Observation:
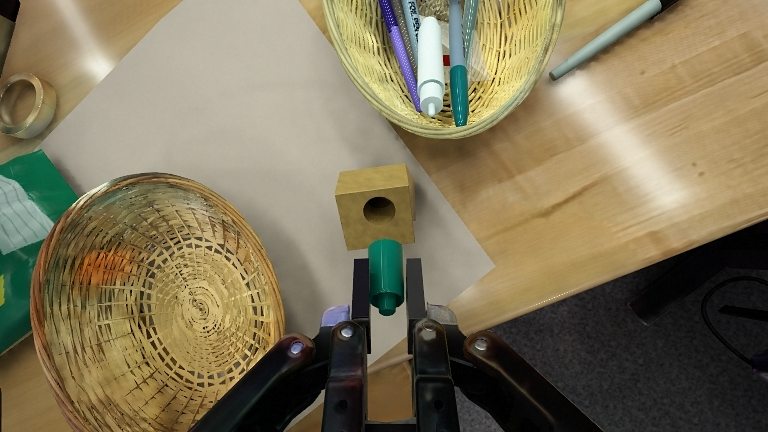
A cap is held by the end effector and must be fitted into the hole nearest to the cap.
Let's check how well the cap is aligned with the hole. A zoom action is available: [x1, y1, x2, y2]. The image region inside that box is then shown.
[290, 180, 470, 360]
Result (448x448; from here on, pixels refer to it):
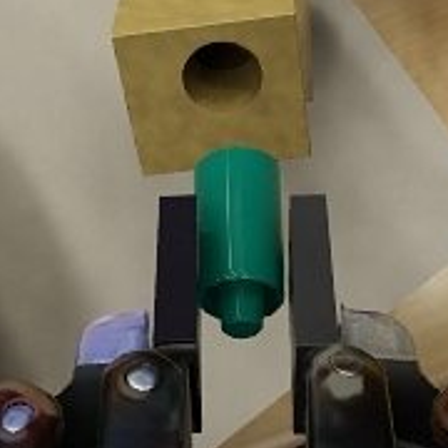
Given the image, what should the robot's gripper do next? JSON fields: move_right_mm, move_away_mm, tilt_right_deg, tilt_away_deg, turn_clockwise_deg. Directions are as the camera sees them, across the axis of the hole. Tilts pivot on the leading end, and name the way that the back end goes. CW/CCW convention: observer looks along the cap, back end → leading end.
{"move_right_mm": -3.1, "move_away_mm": -3.9, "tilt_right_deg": 0, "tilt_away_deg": -17, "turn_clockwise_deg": 0}
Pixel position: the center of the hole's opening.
x=222, y=77
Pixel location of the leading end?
x=237, y=175
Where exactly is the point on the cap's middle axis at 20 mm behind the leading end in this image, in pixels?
x=239, y=255
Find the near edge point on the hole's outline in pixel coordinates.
x=221, y=41
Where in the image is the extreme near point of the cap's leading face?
x=237, y=146
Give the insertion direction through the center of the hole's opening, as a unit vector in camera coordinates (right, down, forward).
[-0.01, -0.50, 0.87]
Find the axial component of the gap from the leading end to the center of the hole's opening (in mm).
35.5
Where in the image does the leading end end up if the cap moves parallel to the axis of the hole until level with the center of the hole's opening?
x=235, y=91
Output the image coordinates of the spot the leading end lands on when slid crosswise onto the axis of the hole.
x=222, y=159
